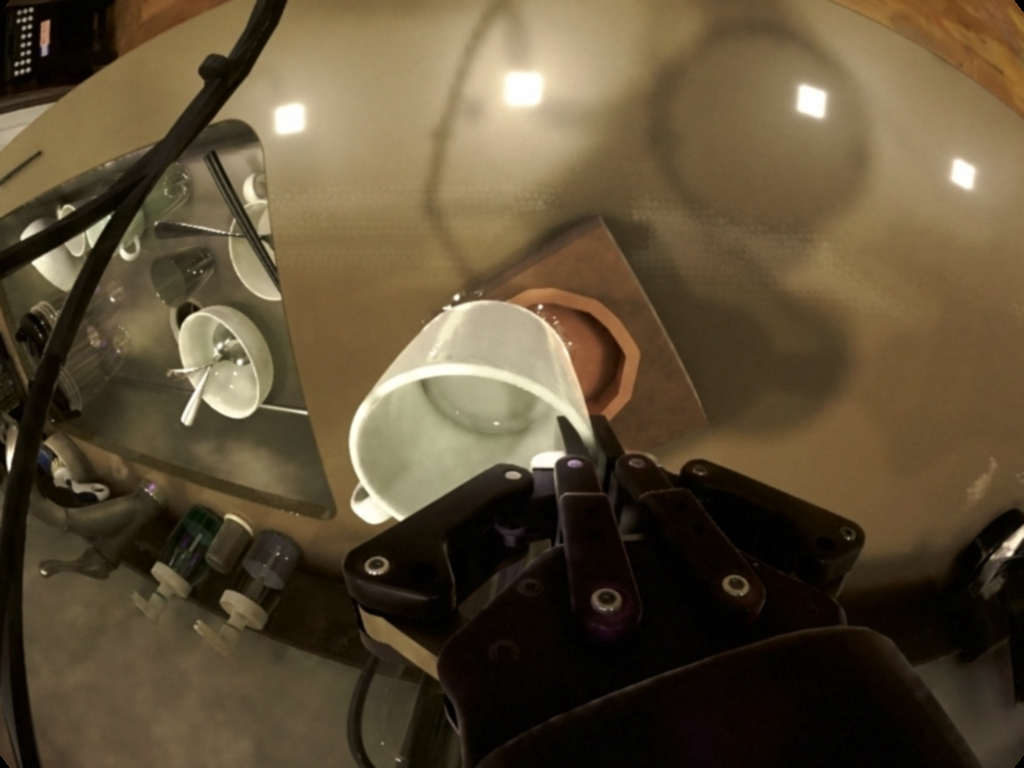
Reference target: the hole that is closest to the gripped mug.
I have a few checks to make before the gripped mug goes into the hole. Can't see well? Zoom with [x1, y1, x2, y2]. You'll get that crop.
[340, 170, 700, 530]
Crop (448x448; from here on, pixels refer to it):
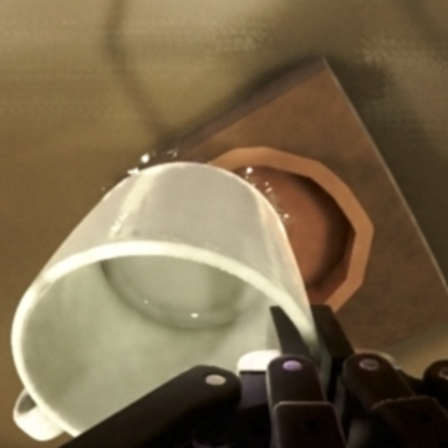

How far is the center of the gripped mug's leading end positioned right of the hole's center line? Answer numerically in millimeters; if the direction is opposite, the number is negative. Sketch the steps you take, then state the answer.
Leading end at x=190, y=246, hole at x=265, y=250
Gap along the axis ≈ 35.8 mm
Pushed straight in, it lands at x=204, y=206
Its miss has a component of 69.0 px left
Scale that way ≈ 2.25 px/mm
Offset = 69.0 / 2.25 = 30.7 mm
Answer: -30.7

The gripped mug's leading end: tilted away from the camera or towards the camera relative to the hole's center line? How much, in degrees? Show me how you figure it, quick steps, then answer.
Leading end at x=190, y=246
50 mm back along its center line: x=173, y=333
If it were straight, that would be at x=162, y=327
The difference has a component of 3.6 px away from the camera
At about 2.49 px/mm, that's 3.6 / 2.49 = 1.4 mm
Its back end leans asin(1.4 / 50) = 2° that way, so its leading end points towards the camera
Answer: 2 degrees towards

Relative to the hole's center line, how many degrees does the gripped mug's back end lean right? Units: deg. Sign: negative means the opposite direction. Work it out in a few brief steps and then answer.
Leading end at x=190, y=246
50 mm back along its center line: x=173, y=333
If it were straight, that would be at x=162, y=327
The difference has a component of 11.9 px right
At about 3.25 px/mm, that's 11.9 / 3.25 = 3.7 mm
Its back end leans asin(3.7 / 50) = 4° that way, so its leading end points left
Answer: 4

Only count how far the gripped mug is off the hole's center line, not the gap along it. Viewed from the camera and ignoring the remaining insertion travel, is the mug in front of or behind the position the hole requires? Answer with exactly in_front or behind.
in_front

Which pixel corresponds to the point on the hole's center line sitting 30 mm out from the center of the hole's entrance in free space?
x=261, y=287

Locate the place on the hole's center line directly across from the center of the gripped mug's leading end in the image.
x=260, y=295
